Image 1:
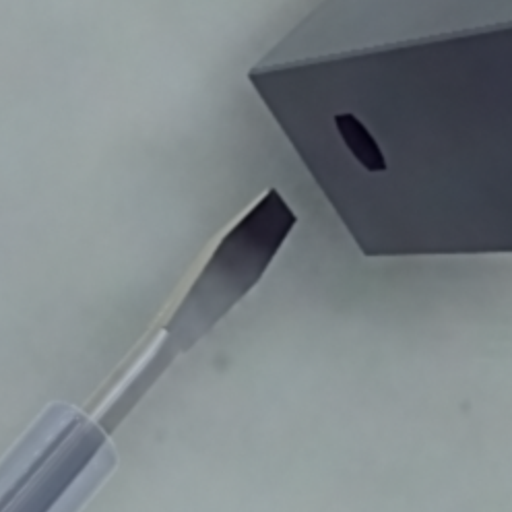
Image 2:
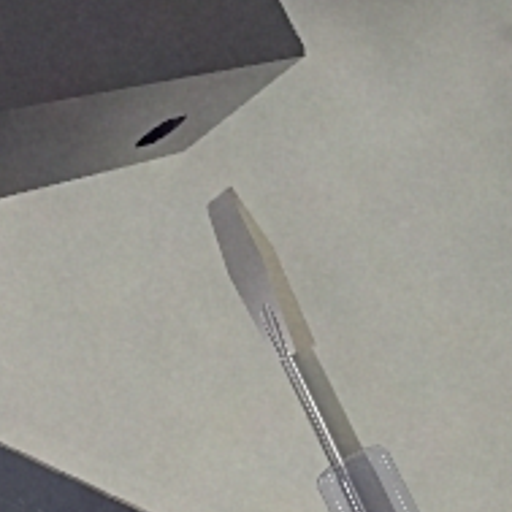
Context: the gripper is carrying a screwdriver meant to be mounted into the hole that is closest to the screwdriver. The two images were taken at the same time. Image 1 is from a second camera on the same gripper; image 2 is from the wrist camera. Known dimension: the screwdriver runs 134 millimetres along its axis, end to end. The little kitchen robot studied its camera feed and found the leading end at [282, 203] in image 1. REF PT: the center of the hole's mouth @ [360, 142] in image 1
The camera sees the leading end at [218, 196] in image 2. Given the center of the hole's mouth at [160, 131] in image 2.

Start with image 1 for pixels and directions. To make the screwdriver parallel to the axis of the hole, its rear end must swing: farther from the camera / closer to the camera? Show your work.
If it were straight, the screwdriver would be seen about 63° from end-on
It's seen about 61° from end-on
Its rear end leans 63 - 61 = 2° closer to the camera, so its leading end points farther from the camera
Final answer: Farther
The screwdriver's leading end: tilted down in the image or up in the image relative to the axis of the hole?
Up
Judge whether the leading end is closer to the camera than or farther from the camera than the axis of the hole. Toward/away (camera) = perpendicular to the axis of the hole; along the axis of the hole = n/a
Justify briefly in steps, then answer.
Image 1: leading end at [282, 203], hole at [360, 142]
Image 2: leading end at [218, 196], hole at [160, 131]
Let g be the gap along the axis, d the offset away from image 1's camera, and s the offset downward in image 1
s ≈ -0.8 mm
In image 1 it looks 6.8 mm out along the axis: 0.87 g + 0.5 d = 6.8
In image 2 it looks 1.9 mm across the axis (right is positive): 0.92 d + 0.38 s = 1.9
Solving: g = 6.4 mm, d = 2.4 mm
Final answer: Farther
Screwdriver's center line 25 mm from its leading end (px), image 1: [67, 454]
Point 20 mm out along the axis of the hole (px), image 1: [175, 325]
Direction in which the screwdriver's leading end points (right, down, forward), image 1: [0.60, -0.72, 0.35]
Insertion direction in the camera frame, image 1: [0.67, -0.68, 0.32]
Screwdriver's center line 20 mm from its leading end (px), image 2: [331, 426]
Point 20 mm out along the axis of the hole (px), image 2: [272, 359]
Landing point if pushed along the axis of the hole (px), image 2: [183, 125]
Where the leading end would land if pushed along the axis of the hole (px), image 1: [340, 146]
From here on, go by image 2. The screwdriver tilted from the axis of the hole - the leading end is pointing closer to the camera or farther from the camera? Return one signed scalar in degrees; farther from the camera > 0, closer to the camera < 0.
5
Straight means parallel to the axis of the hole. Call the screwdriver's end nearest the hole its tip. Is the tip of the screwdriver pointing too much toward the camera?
No
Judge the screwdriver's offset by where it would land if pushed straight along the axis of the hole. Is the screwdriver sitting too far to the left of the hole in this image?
No
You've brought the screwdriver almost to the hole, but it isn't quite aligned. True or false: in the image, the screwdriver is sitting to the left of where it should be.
False
